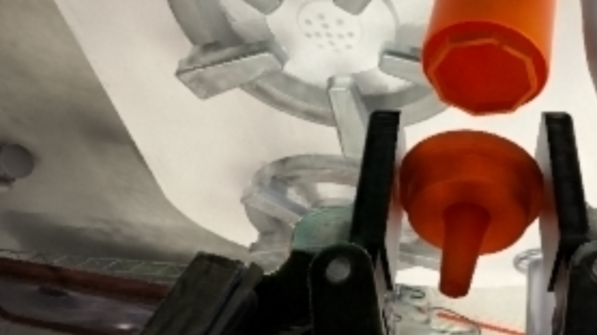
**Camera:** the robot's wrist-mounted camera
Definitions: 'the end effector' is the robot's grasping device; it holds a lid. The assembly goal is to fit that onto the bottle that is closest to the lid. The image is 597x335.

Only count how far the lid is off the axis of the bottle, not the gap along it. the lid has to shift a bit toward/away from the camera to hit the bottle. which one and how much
toward, 3 mm

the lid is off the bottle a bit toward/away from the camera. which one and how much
away, 3 mm

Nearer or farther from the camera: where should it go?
nearer

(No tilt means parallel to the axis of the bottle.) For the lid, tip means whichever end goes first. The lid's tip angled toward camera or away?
away

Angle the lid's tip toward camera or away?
toward
